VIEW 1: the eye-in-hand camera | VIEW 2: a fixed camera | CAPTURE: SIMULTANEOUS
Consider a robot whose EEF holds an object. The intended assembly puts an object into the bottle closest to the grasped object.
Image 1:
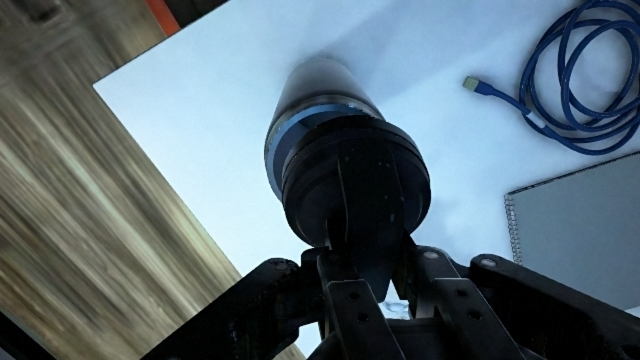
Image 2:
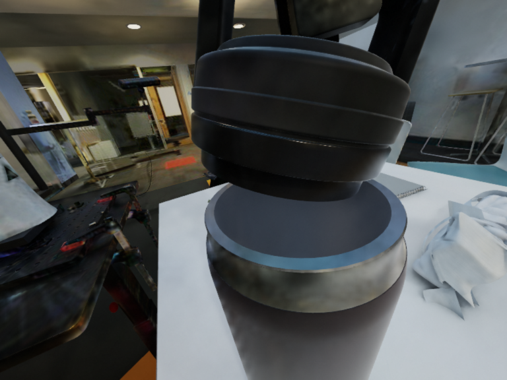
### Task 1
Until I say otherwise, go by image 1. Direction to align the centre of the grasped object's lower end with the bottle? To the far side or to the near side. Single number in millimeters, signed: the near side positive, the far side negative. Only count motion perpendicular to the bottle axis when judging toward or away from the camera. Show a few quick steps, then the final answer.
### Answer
Image 1: leading end at (350, 168), bottle at (331, 168)
Image 2: leading end at (278, 164), bottle at (292, 195)
Let g be the gap along the axis, d the offset away from image 1's camera, and s the offset to the right in image 1
s ≈ 11.2 mm
In image 1 it looks 1.8 mm out along the axis: 0.39 g + 0.92 d - 0.06 s = 1.8
In image 2 it looks 14.8 mm out along the axis: 0.87 g + 0.18 d + 0.45 s = 14.8
Solving: g = 11.7 mm, d = -2.3 mm
So: -2.3

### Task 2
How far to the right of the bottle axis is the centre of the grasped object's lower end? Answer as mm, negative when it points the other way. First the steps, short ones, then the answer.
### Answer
Leading end at (350, 168), bottle at (331, 168)
Gap along the axis ≈ 11.6 mm
Pushed straight in, it lands at (348, 160)
Its miss has a component of 18.5 px right
Scale that way ≈ 1.66 px/mm
Offset = 18.5 / 1.66 = 11.1 mm
So: 11.1

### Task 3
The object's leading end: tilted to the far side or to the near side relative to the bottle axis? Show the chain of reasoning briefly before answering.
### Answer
If it were straight, the object would be seen about 24° from end-on
It's seen about 40° from end-on
Its rear end leans 40 - 24 = 16° to the far side, so its leading end points to the near side
So: near side

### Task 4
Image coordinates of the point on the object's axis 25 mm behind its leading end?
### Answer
(355, 198)

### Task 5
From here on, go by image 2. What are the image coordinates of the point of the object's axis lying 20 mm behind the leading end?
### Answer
(287, 118)

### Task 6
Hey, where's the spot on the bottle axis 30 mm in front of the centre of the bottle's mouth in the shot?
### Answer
(290, 124)

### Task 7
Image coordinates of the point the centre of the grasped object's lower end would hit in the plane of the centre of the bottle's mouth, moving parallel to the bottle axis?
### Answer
(279, 186)

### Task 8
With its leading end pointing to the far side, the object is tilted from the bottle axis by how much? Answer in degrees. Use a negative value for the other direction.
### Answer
-3

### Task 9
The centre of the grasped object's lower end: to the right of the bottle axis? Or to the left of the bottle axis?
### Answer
left

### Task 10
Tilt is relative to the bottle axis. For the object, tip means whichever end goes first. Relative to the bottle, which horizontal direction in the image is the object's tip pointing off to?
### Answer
Left
